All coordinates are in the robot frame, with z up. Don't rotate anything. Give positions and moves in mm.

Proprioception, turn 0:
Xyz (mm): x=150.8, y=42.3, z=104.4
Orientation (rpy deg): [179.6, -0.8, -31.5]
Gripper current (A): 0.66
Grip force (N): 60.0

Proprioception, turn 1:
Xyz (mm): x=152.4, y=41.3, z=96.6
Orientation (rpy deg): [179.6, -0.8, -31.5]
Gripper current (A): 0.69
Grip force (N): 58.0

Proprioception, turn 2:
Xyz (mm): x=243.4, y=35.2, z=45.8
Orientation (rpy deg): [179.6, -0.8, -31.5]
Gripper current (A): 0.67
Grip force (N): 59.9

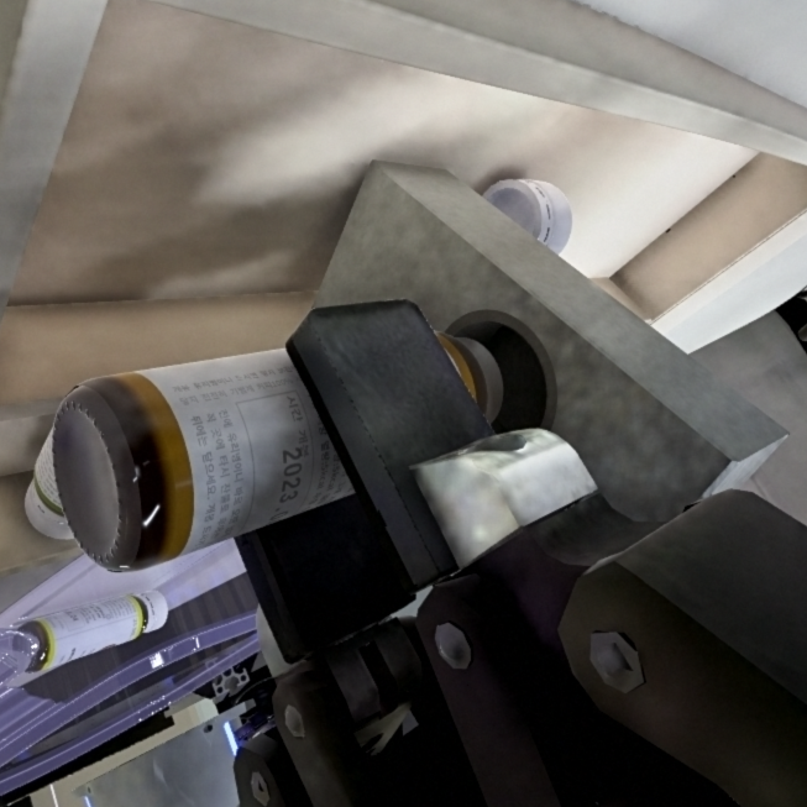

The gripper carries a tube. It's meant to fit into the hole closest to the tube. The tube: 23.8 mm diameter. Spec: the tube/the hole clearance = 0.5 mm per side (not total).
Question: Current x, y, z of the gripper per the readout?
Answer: x=243.4, y=35.2, z=45.8
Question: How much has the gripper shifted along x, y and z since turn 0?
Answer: x=92.6, y=-7.1, z=-58.6
